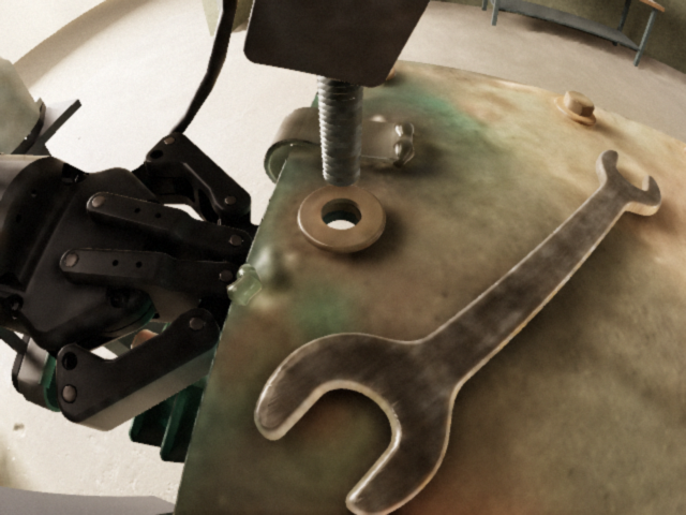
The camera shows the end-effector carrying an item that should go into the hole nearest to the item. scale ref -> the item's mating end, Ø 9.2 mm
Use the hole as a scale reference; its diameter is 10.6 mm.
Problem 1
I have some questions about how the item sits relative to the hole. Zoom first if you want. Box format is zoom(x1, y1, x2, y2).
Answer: zoom(260, 40, 480, 260)
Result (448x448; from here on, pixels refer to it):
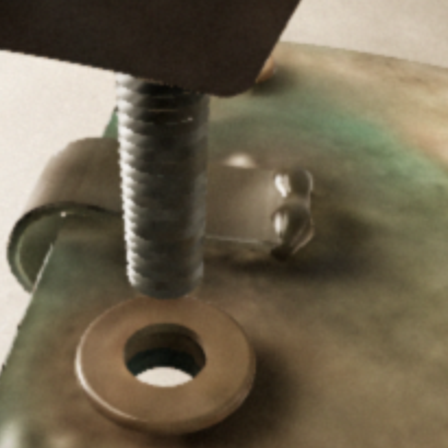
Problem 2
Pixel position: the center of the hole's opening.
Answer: (165, 353)
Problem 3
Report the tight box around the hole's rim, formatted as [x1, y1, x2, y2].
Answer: [122, 323, 207, 386]
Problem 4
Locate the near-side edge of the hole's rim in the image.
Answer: (165, 386)
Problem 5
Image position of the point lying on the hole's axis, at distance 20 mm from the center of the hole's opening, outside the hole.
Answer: (165, 234)
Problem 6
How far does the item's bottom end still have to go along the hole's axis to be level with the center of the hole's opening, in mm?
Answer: 11.4 mm
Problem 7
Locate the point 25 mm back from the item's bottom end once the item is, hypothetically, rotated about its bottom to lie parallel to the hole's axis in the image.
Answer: (165, 93)
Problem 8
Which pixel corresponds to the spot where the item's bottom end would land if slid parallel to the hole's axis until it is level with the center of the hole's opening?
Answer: (165, 338)
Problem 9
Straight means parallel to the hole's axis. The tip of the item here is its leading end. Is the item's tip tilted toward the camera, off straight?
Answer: No.
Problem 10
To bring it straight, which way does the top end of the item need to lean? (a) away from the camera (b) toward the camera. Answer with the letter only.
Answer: a
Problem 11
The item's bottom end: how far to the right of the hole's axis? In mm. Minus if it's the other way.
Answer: 0.1
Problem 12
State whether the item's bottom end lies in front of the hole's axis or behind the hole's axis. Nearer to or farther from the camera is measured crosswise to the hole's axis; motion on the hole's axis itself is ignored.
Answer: Behind
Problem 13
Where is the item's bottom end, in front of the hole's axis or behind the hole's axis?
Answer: Behind
